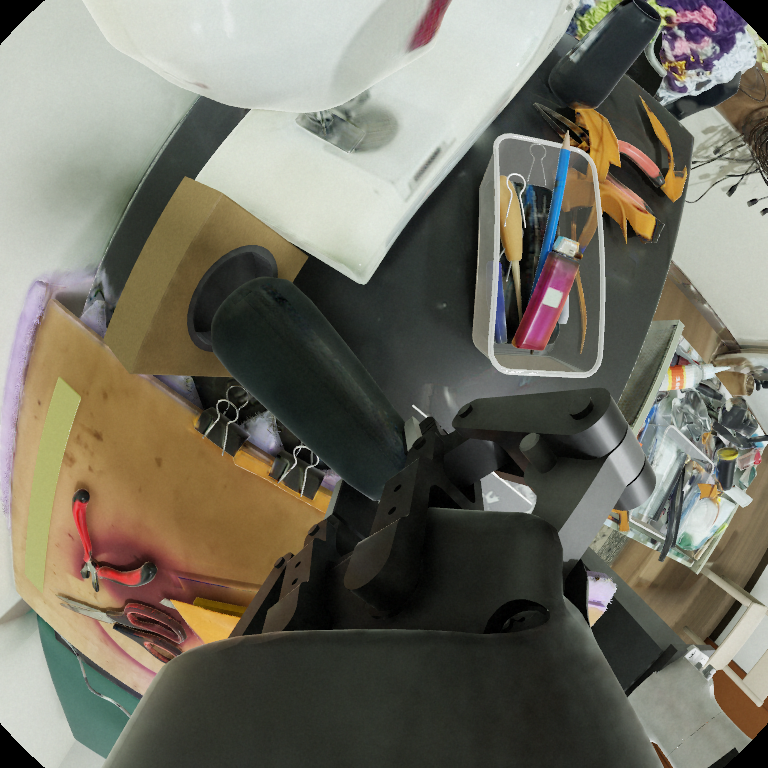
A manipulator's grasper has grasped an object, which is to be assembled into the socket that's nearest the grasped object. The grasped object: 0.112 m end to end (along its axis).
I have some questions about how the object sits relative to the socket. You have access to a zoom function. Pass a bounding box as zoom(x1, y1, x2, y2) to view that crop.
zoom(130, 190, 540, 600)
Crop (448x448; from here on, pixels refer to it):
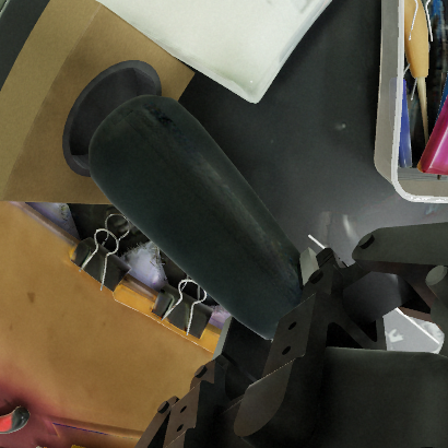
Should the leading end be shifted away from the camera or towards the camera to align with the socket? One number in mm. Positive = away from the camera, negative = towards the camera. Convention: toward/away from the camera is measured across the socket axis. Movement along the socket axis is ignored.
0
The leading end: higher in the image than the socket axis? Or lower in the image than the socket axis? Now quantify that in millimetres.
0 mm
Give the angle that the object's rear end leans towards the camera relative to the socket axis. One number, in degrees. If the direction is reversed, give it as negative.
-9
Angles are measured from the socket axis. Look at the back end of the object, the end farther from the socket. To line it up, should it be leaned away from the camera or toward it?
Toward it
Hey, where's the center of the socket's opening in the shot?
(115, 120)
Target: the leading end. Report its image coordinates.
(124, 128)
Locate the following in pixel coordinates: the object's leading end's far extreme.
(140, 138)
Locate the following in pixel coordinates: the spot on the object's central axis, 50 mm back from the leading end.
(195, 208)
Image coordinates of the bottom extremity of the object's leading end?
(92, 160)
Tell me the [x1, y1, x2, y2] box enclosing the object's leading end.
[86, 92, 159, 161]
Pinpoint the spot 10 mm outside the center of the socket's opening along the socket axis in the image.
(129, 130)
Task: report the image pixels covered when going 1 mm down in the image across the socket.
2.2
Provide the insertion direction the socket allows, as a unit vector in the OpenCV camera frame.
[-0.81, -0.56, 0.19]
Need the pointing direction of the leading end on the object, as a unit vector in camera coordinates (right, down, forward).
[-0.69, -0.72, 0.05]
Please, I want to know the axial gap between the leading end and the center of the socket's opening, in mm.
7 mm
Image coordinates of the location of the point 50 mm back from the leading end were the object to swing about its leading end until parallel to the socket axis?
(206, 187)
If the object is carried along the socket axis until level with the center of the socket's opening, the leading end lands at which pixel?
(114, 121)
